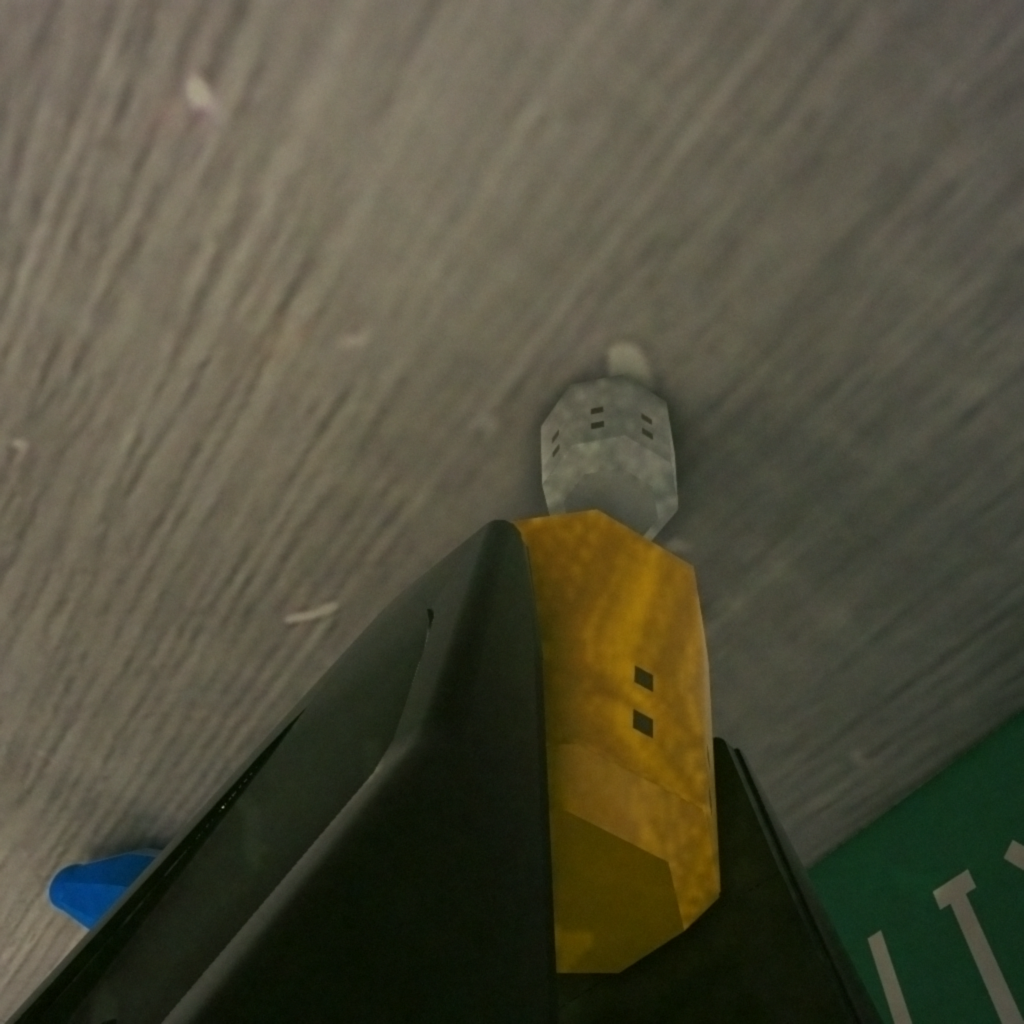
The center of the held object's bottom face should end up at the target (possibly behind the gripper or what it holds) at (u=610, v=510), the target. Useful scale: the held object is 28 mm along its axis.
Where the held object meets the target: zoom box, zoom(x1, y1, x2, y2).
zoom(330, 370, 810, 850)
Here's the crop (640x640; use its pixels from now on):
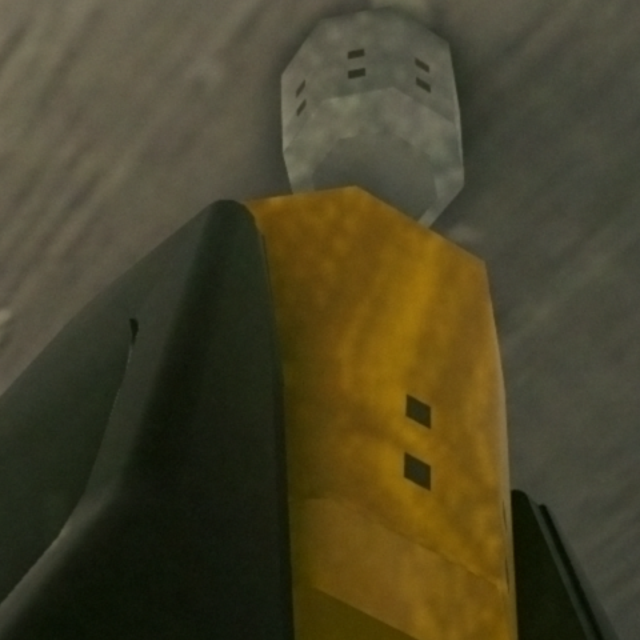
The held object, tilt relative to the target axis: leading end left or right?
right
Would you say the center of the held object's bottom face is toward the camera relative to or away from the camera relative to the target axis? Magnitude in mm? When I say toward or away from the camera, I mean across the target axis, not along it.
1 mm away
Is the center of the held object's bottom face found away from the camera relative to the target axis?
yes
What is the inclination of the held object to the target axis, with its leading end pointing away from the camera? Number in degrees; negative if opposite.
-2.5
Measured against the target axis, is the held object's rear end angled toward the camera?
no
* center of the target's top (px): (374, 186)
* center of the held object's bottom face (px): (318, 337)
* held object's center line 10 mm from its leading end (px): (307, 439)
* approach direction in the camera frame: [0.09, -0.50, 0.86]
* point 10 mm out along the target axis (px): (377, 248)
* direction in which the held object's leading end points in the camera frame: [0.13, -0.54, 0.83]
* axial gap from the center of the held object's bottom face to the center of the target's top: 20 mm
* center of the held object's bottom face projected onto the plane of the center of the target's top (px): (323, 198)
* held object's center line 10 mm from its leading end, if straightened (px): (314, 434)
